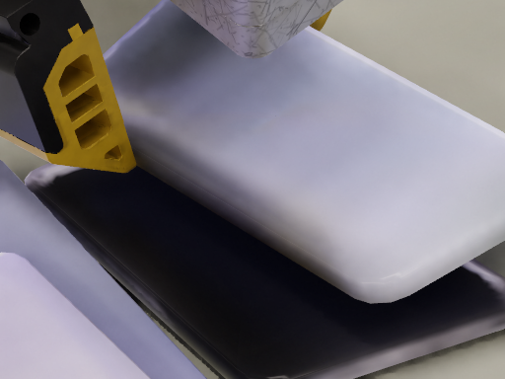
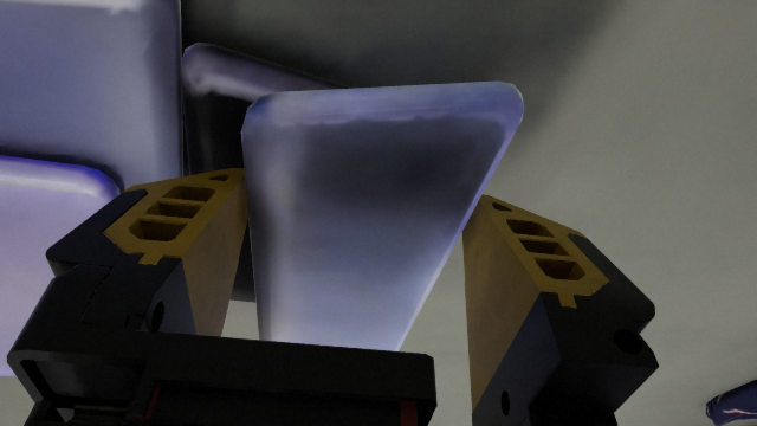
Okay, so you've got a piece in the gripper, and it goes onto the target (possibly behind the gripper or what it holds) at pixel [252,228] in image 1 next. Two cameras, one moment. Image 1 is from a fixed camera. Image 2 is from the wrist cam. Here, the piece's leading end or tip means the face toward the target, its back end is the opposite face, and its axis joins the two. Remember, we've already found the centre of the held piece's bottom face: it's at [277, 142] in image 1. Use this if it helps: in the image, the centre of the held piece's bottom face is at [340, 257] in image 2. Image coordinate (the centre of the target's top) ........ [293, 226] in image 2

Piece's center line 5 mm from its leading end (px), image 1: [272, 128]
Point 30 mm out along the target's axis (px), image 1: [239, 140]
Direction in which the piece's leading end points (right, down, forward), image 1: [0.28, 0.75, 0.61]
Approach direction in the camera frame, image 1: [0.12, 0.82, 0.56]
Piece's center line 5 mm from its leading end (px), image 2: [339, 268]
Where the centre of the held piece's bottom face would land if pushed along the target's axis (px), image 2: [336, 216]
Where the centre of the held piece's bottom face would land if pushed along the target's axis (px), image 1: [284, 196]
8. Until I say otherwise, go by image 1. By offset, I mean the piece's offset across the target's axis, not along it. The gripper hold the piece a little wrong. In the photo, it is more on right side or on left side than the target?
Right side
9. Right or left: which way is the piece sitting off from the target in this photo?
right
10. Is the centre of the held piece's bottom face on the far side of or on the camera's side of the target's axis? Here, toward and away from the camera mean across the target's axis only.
Far side
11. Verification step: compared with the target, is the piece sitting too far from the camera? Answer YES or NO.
YES
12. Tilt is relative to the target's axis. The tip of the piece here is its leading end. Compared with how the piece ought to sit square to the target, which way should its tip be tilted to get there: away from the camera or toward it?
Toward it
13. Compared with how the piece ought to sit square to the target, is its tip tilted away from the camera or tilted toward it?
Away from the camera
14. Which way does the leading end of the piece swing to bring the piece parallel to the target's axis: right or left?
Left
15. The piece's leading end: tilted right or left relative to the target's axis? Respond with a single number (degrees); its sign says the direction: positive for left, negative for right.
-9
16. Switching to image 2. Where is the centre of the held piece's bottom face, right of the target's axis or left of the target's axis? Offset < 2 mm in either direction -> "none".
Right
